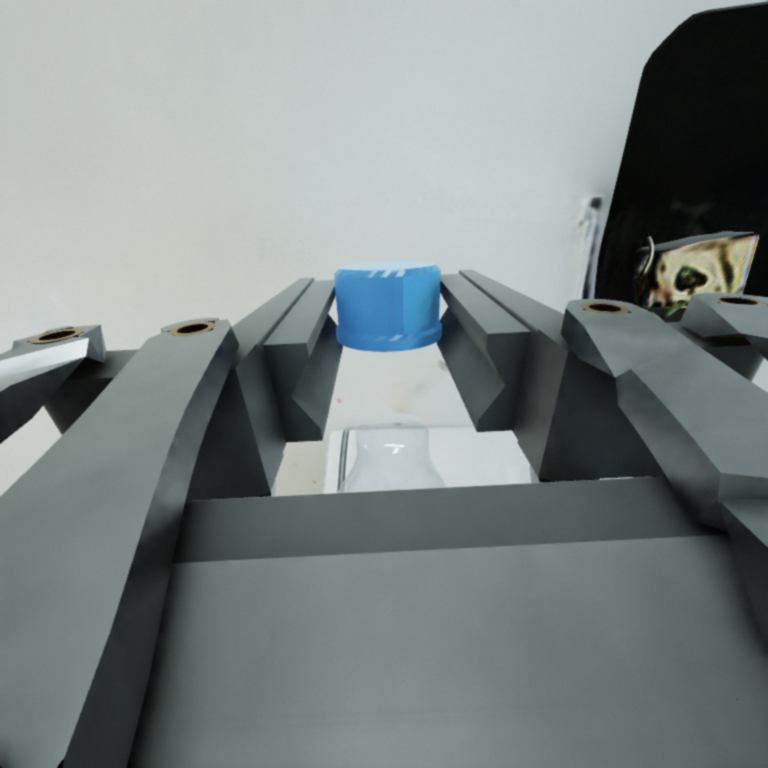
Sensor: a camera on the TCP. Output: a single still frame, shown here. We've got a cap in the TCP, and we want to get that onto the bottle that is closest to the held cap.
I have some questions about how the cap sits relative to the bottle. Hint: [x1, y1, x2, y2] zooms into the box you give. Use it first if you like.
[220, 220, 490, 490]
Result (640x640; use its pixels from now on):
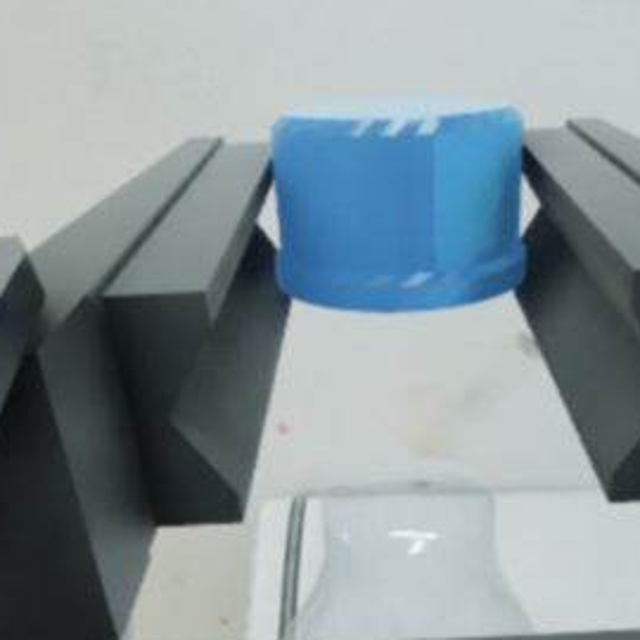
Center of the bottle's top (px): (407, 499)
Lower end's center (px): (400, 273)
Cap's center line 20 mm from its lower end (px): (395, 114)
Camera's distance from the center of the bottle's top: 11.8 cm
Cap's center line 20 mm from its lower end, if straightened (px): (395, 114)
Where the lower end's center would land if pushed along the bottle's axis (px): (407, 490)
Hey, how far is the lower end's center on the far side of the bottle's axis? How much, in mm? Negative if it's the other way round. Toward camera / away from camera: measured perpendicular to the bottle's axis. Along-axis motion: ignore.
+2.4
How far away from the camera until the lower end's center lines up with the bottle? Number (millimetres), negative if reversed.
-2.4
